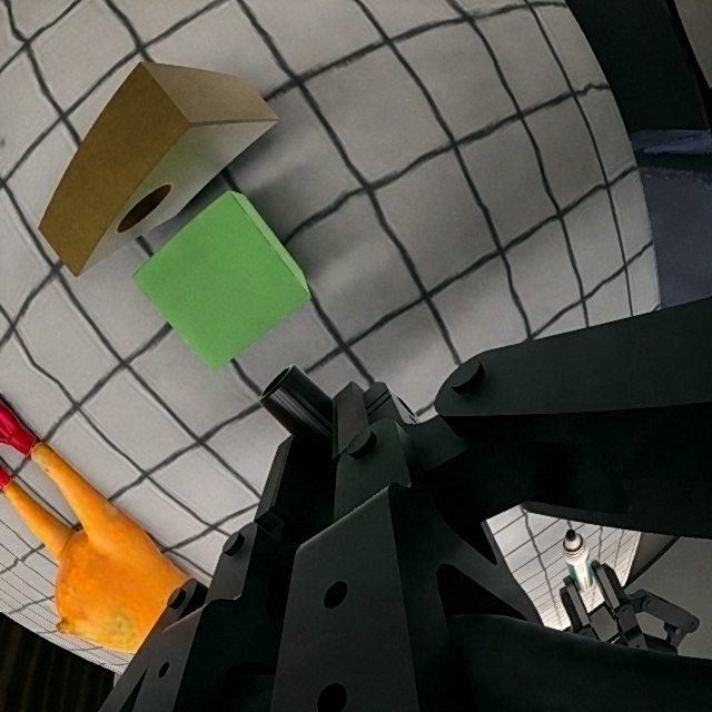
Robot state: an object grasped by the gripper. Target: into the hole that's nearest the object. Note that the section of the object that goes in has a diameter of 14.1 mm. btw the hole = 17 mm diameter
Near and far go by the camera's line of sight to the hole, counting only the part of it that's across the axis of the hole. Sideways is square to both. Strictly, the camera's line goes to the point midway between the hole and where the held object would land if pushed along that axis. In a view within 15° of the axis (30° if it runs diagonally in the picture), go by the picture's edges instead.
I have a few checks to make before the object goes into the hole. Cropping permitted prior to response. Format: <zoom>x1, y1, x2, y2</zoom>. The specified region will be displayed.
<zoom>0, 110, 410, 520</zoom>
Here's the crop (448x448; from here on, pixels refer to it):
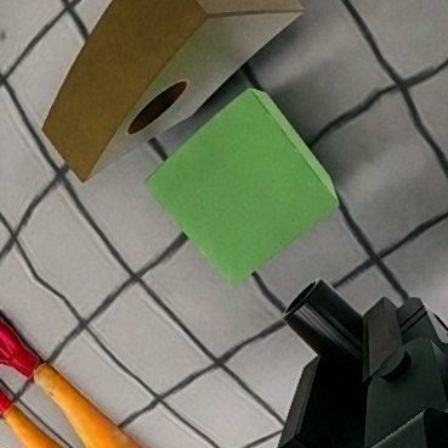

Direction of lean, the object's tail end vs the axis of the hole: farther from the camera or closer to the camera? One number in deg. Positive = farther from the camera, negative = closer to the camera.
-14

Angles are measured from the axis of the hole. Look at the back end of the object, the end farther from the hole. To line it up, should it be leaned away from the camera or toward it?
Away

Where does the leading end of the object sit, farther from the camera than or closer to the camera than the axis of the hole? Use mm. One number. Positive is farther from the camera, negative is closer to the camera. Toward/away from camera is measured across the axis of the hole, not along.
-4.6

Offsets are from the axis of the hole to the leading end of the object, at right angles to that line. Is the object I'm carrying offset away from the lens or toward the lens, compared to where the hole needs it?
It's offset toward the lens.
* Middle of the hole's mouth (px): (157,107)
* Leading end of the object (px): (300,297)
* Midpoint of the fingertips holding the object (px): (372,369)
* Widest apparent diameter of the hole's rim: 78 px
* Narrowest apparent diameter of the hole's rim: 17 px
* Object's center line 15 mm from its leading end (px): (345,340)
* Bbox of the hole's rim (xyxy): [127, 81, 187, 134]
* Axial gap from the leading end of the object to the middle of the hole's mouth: 54.4 mm
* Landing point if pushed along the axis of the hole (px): (140,116)
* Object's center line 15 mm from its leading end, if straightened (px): (340,337)
